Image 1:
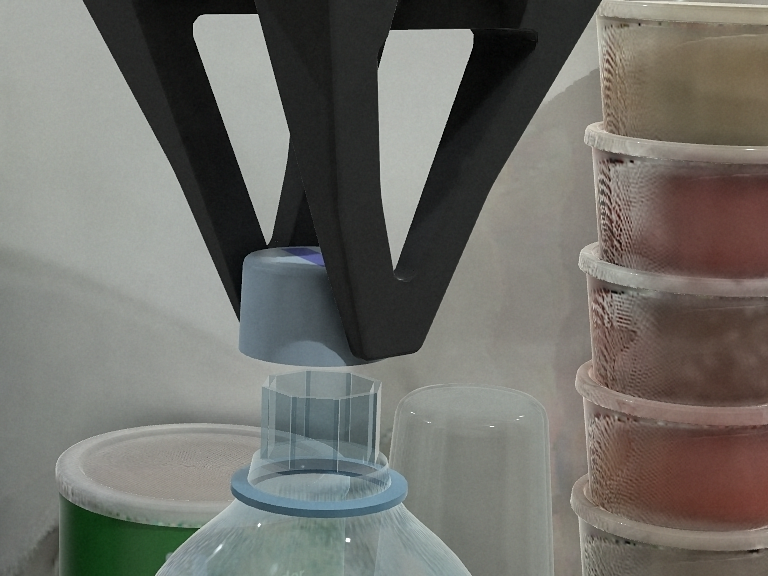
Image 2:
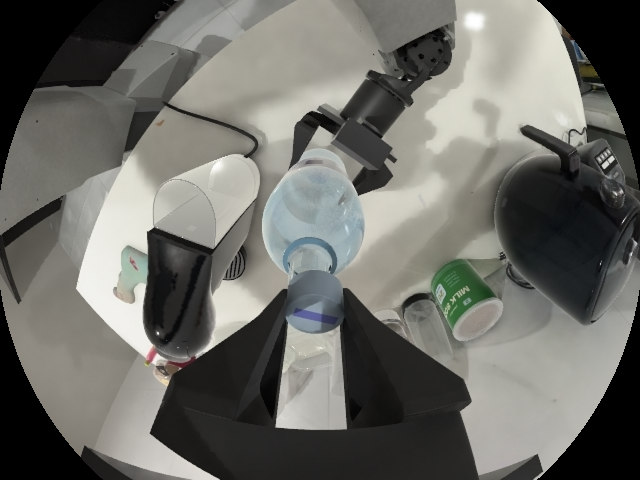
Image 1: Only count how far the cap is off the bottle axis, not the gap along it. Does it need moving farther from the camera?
No.
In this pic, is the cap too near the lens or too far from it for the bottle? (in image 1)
Too far
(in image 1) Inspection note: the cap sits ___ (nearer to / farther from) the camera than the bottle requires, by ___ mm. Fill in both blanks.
Farther from, 4.1 mm
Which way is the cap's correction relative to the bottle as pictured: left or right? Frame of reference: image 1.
Right
